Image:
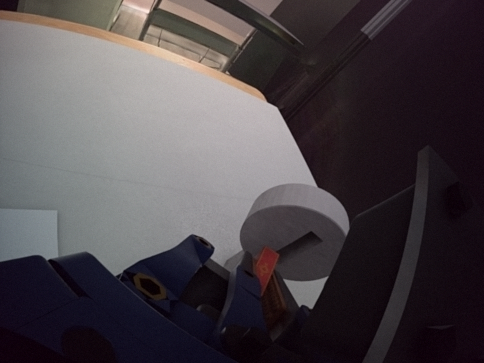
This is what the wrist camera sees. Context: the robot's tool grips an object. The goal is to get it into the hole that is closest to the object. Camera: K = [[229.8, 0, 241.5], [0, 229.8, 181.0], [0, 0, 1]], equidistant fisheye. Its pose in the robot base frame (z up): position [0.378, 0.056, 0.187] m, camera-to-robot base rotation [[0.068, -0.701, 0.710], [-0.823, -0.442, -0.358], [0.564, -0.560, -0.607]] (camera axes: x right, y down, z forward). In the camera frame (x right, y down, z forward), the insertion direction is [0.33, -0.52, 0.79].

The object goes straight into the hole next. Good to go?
Not yet. Tilt the object's tail end 3.8° right and 4.8° farther from the camera, pivoting on its leading end. Turn it 12.1° clockwise, as seen from its tail end. Shift the object 0.0199 m right and 0.0069 m closer to the camera. Then slide it straight in.

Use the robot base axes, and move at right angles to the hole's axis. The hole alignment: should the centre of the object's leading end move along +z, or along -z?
+z

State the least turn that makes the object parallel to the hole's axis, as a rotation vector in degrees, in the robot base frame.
[-1, -2, 6]

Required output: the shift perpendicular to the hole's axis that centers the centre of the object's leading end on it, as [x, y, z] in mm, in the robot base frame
[-4.3, -12.5, 16.4]

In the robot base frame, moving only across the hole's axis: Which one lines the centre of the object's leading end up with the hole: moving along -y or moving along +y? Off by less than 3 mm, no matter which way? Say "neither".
-y
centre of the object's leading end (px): (255, 267)
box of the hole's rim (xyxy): [265, 230, 323, 265]
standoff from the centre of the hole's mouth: 0.0170 m
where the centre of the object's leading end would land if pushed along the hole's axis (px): (262, 248)
